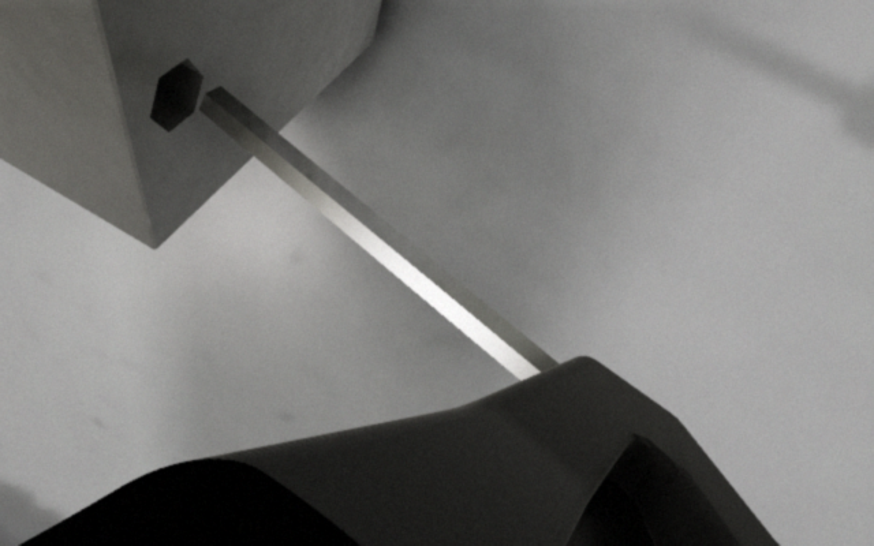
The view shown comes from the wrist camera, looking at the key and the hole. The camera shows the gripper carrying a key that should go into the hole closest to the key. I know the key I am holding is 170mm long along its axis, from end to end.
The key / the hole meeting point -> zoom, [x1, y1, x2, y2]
[80, 0, 380, 300]
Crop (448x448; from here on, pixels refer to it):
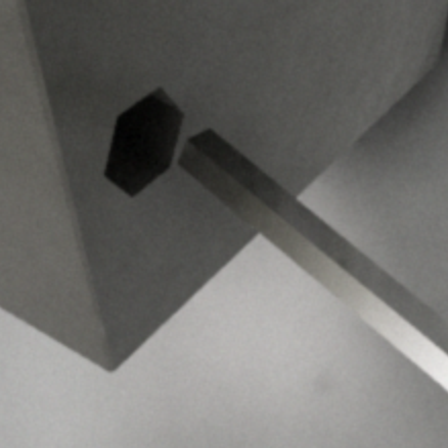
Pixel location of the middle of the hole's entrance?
(145, 143)
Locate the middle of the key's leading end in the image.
(200, 152)
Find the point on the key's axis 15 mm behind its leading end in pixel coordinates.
(316, 248)
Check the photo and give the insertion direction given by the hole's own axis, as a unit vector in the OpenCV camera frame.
[-0.86, -0.51, 0.02]
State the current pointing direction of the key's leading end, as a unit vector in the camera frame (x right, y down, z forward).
[-0.76, -0.63, 0.18]
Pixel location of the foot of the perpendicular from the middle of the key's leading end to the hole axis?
(179, 163)
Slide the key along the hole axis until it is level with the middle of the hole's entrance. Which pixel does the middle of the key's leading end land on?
(167, 133)
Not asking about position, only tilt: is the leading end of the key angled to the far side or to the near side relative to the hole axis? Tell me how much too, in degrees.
9.8° to the far side
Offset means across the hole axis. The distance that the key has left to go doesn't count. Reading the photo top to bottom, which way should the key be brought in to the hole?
Toward the bottom
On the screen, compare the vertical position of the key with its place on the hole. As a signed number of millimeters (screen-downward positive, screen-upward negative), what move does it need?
+1.9 mm
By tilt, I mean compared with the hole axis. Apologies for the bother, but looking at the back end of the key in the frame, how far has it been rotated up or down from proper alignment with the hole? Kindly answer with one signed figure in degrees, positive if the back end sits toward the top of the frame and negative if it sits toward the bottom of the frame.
-8.5°
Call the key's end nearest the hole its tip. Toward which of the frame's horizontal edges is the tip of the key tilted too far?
Toward the top edge
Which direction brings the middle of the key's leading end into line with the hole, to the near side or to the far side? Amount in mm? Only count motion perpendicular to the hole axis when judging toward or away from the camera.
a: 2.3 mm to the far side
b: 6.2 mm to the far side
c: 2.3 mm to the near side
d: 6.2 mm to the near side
c
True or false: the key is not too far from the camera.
False
